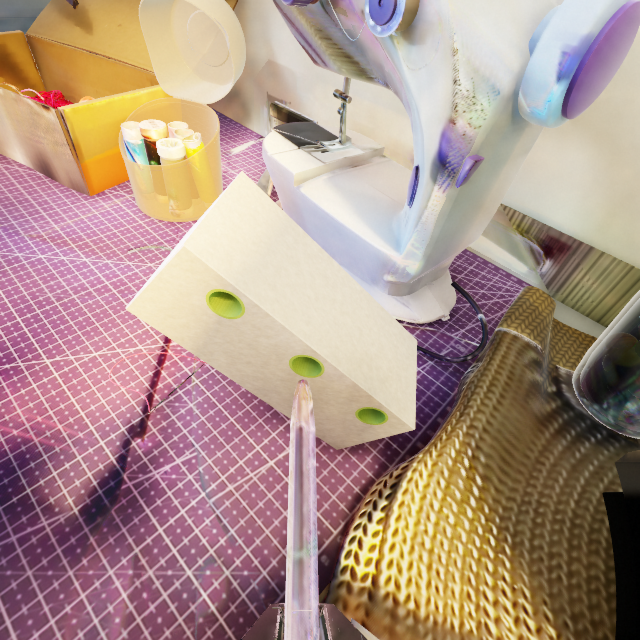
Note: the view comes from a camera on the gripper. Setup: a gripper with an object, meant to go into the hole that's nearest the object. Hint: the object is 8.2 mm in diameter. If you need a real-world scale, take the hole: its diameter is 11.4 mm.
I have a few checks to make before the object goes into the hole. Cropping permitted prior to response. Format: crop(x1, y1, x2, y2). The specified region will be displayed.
crop(240, 340, 360, 460)
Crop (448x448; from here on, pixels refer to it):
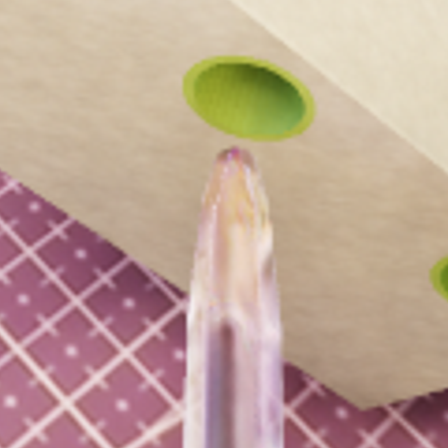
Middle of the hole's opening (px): (248, 99)
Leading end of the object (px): (235, 147)
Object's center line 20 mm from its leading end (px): (234, 345)
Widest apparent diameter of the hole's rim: 115 px
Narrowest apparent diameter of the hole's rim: 68 px
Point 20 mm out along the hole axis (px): (199, 275)
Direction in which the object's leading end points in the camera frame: [-0.03, -0.76, 0.65]
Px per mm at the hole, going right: 10.1
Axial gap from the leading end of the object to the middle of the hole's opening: 5.9 mm
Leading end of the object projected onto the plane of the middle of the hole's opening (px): (248, 99)
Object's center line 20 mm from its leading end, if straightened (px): (182, 334)
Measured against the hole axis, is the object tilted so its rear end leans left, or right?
Right
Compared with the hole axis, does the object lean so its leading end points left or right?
Left
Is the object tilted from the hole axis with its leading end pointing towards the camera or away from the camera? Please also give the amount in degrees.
Towards, 1.7°
